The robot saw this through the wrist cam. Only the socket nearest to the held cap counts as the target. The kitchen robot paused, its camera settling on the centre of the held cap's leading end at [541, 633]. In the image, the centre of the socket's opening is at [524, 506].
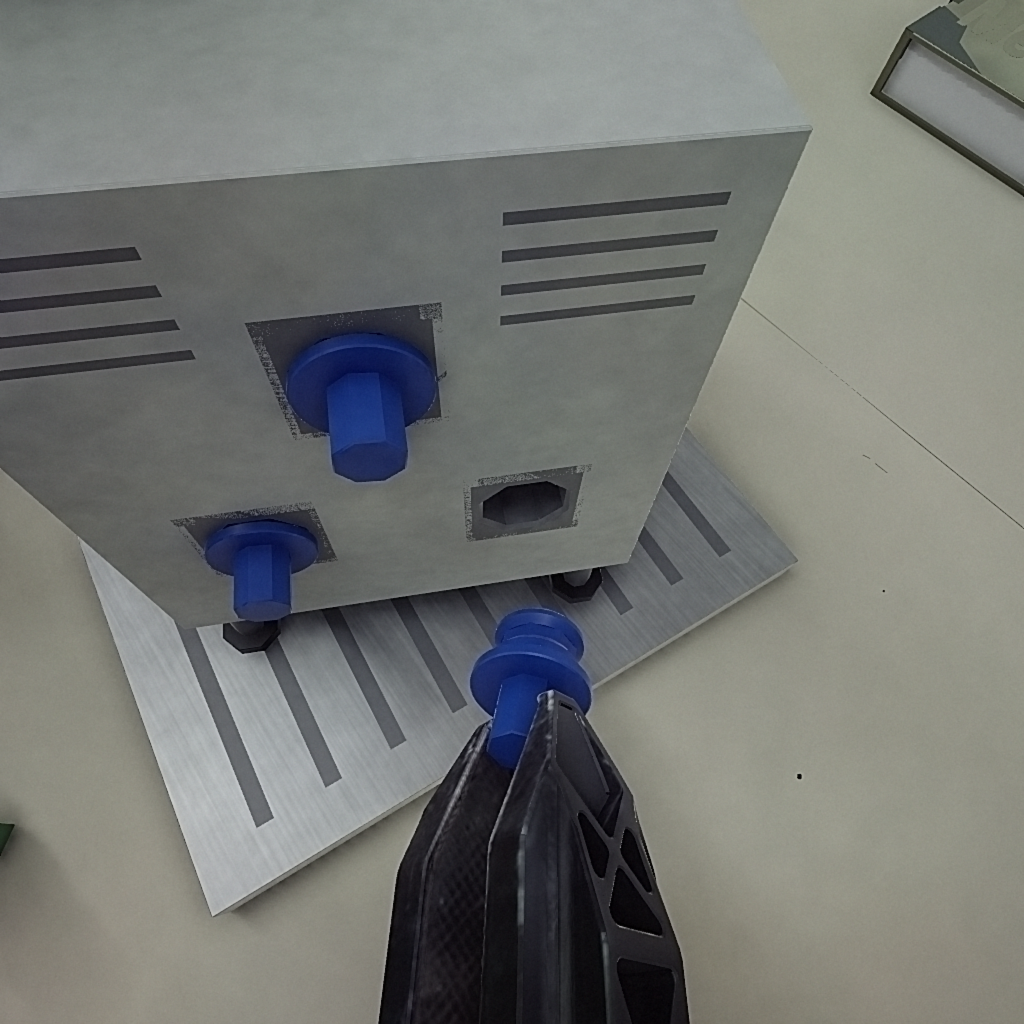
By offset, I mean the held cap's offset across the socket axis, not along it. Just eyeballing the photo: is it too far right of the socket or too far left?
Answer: It's too far left.

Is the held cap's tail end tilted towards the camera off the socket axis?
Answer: yes

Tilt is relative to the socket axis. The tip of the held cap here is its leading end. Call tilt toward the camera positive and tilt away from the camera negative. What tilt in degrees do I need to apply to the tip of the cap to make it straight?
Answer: +27°

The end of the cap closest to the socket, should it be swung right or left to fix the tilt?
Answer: It should be swung left.

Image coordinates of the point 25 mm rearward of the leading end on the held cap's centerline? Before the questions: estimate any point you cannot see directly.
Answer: [521, 738]

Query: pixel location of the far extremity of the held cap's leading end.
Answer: [541, 660]

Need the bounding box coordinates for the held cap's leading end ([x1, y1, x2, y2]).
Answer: [499, 602, 583, 661]

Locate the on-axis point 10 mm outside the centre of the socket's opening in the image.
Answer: [532, 546]

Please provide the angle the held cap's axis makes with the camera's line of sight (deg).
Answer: 48°

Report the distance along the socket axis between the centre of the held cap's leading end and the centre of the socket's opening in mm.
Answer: 29.6 mm

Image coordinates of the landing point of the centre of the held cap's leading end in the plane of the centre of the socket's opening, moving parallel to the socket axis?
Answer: [515, 506]

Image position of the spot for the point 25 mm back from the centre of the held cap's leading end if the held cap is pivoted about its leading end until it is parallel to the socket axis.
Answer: [566, 759]
